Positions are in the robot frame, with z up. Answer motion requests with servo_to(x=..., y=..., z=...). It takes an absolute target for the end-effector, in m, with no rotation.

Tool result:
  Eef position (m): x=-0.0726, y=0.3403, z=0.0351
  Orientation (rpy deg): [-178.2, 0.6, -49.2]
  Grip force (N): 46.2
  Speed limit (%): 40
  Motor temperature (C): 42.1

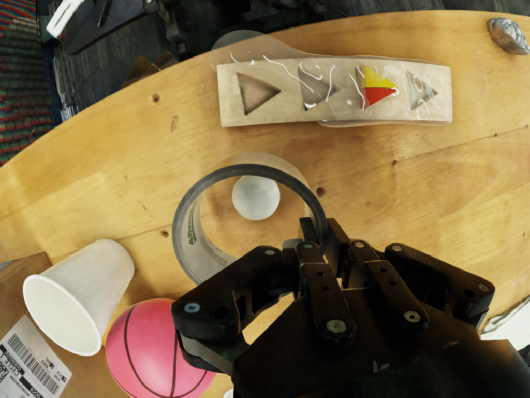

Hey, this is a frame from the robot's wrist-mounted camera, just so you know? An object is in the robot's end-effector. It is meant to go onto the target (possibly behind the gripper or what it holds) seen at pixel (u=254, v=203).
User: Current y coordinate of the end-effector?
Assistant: 0.3403
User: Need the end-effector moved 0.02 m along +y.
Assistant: servo_to(x=-0.0726, y=0.3603, z=0.0351)
